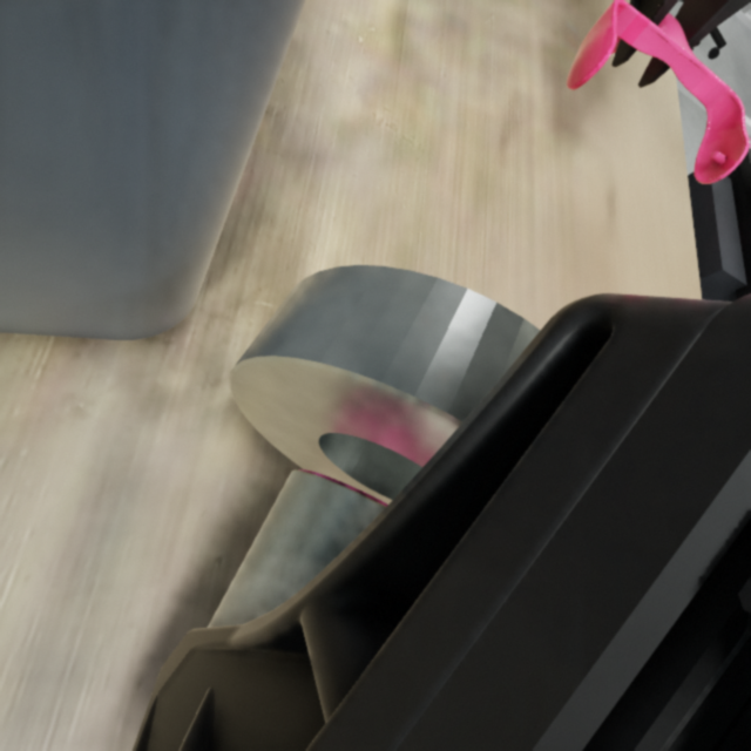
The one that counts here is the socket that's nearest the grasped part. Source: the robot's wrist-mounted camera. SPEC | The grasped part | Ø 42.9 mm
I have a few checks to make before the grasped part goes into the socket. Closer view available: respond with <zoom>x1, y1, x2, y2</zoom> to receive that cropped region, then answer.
<zoom>270, 290, 550, 570</zoom>
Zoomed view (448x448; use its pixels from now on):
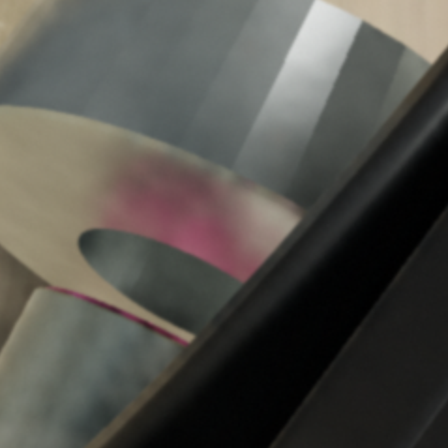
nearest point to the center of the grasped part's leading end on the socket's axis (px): [161, 345]
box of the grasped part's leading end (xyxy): [37, 282, 261, 395]
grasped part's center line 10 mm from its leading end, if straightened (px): [120, 394]
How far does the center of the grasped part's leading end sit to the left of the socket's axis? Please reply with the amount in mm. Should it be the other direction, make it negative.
2.8
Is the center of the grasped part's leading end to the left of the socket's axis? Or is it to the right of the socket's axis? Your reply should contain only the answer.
left
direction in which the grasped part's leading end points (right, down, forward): [0.42, -0.82, 0.38]
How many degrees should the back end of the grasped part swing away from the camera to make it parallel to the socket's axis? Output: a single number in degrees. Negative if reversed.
-4.7
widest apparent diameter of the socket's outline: 249 px
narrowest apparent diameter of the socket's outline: 71 px
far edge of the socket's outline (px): [171, 323]
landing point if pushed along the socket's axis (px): [170, 292]
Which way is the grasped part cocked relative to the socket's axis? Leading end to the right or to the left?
left
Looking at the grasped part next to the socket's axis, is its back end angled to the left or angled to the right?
right
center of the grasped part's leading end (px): [146, 340]
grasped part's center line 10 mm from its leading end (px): [121, 395]
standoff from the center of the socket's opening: 9.5 mm
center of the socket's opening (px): [185, 297]
